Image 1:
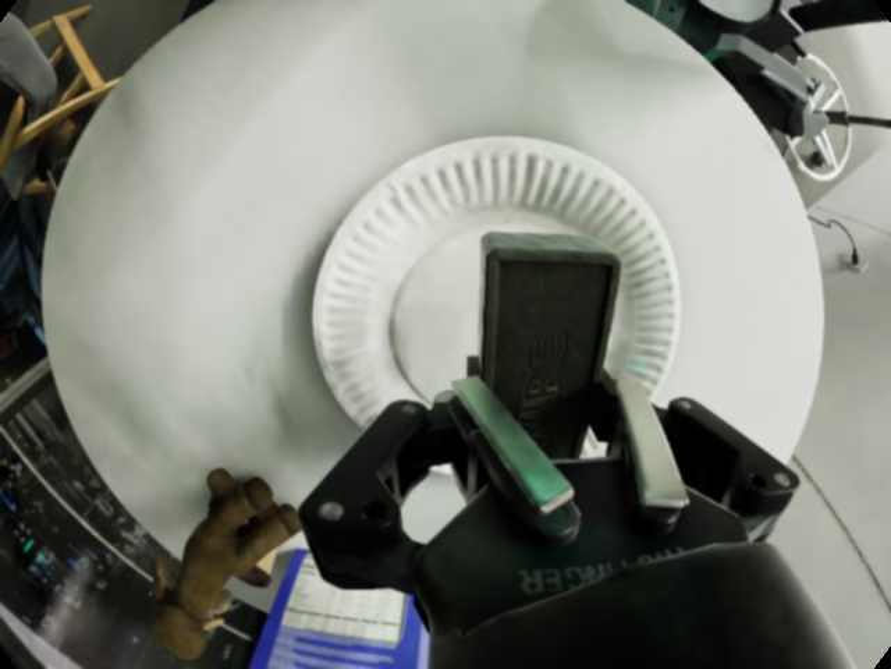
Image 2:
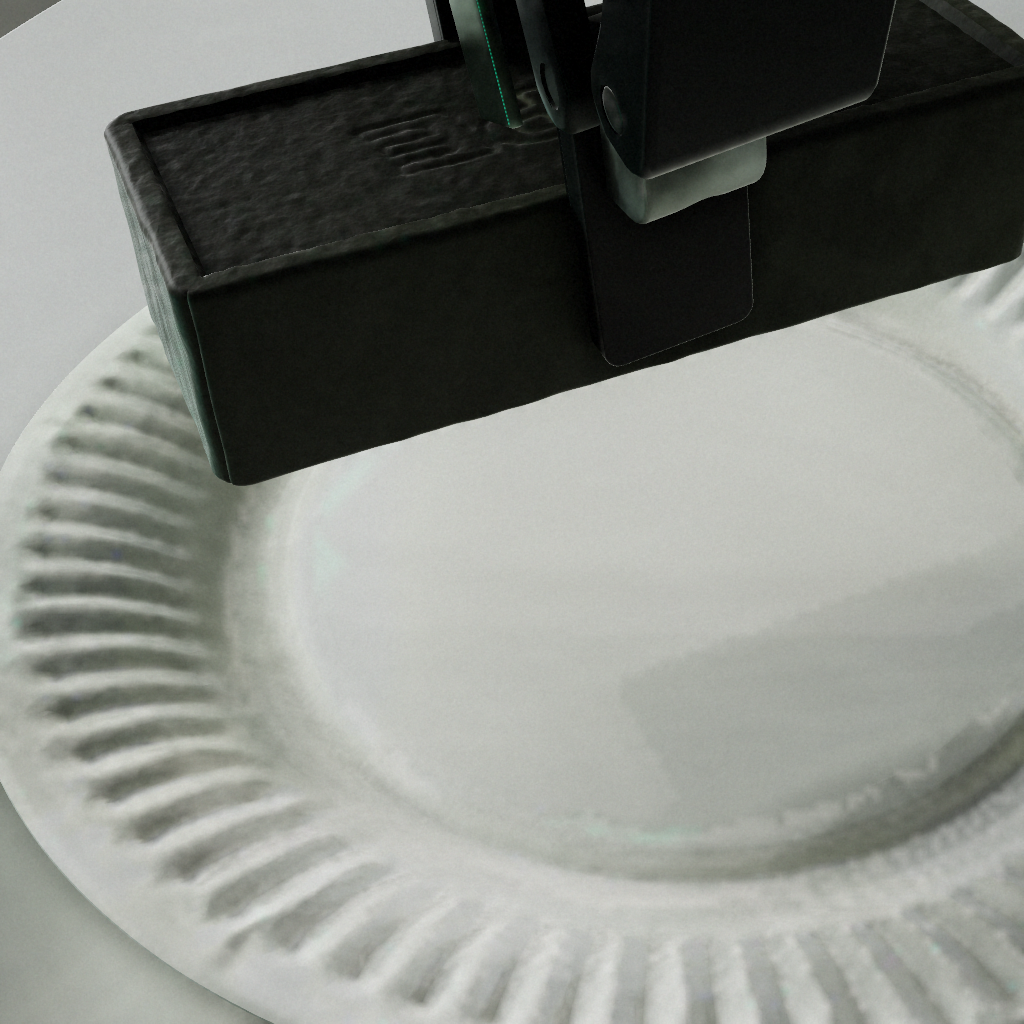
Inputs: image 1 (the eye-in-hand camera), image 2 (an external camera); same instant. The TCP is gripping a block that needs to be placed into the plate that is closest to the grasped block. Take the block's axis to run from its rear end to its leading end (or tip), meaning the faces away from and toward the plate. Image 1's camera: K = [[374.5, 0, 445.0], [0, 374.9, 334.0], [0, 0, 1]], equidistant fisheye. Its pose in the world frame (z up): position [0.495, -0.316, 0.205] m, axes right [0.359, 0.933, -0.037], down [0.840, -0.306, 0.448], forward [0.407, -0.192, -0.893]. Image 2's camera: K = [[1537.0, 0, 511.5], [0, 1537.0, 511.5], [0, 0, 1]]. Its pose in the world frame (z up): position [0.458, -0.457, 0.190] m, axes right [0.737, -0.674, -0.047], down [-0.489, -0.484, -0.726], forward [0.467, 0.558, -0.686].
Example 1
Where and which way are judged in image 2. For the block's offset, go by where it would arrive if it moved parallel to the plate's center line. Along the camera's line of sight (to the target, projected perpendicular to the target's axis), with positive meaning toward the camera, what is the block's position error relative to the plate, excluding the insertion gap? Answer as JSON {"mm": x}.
{"mm": 3.5}
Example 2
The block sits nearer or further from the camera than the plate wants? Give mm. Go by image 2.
Nearer, 3.5 mm.
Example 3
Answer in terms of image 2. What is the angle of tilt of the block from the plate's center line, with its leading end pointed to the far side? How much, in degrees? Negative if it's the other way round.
0
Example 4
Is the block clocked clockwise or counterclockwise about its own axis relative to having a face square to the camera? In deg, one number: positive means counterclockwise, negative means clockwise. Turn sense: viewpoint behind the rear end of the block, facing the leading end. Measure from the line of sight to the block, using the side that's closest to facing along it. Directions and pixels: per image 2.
23
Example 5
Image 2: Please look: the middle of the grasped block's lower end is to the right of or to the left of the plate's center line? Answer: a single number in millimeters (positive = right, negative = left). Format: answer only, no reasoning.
-10.2
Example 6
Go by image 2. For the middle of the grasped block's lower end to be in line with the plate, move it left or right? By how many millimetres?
right, 10.2 mm
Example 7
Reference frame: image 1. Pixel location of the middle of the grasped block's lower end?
[528, 365]
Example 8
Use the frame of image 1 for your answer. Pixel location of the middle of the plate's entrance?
[513, 344]
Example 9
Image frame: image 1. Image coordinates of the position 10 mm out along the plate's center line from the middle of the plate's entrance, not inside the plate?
[515, 352]
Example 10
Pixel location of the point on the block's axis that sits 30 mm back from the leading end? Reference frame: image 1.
[539, 403]
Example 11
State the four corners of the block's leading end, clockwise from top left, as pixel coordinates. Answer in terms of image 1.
[479, 230], [595, 235], [557, 457], [472, 459]
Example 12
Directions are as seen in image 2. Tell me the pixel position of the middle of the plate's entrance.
[649, 467]
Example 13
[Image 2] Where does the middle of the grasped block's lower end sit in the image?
[585, 279]
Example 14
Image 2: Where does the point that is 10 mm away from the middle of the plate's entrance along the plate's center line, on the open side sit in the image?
[649, 422]
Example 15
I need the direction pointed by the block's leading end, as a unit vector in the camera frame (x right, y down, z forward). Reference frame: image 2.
[0.05, 0.73, 0.69]
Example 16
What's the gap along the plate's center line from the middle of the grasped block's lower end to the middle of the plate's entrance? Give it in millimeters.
41.1 mm
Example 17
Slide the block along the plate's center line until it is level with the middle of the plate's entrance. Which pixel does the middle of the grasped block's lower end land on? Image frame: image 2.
[588, 480]
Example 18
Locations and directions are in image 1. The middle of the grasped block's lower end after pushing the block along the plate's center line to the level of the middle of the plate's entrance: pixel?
[516, 327]
